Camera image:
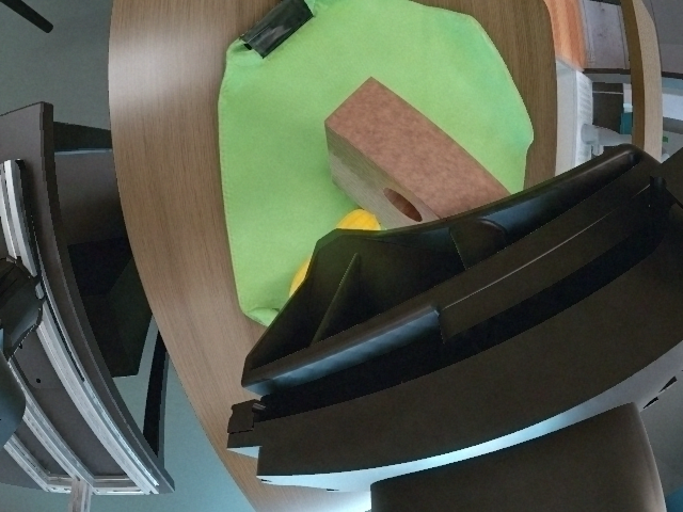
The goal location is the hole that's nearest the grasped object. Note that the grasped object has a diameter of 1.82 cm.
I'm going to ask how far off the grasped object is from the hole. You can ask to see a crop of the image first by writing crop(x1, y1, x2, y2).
crop(340, 140, 460, 260)
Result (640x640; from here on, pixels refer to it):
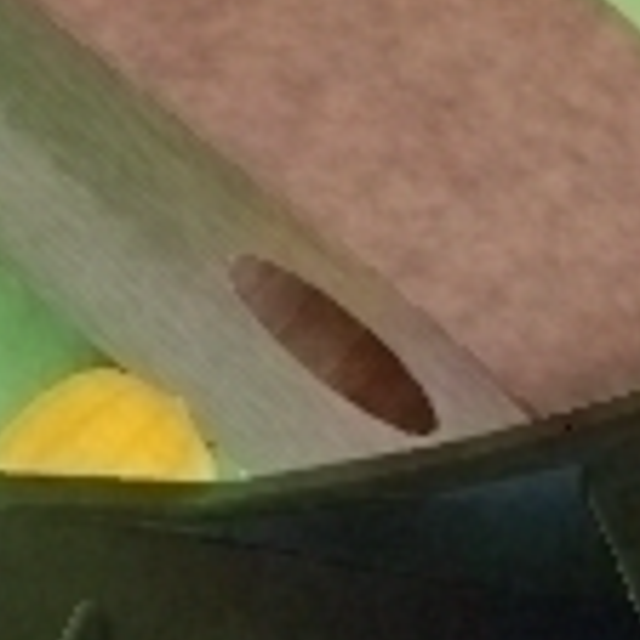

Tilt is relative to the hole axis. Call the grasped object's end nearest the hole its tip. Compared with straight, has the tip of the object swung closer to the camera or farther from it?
closer

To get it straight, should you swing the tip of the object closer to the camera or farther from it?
farther

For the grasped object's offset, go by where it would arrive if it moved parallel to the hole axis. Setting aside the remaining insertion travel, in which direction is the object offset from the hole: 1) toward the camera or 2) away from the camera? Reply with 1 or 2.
2

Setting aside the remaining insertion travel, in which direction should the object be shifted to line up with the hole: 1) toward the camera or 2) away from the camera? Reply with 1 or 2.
1

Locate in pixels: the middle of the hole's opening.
(331, 347)

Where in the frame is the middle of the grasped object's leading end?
(180, 397)

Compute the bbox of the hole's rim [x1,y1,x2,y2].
[228, 255, 438, 436]

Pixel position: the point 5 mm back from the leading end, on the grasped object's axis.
(140, 438)

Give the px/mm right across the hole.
12.5

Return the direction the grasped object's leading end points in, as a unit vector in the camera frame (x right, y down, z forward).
[0.69, -0.72, -0.06]

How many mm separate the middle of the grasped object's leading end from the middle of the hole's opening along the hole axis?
9.0 mm

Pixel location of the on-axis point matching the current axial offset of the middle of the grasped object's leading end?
(260, 429)

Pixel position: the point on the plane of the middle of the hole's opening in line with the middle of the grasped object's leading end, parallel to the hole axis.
(246, 321)
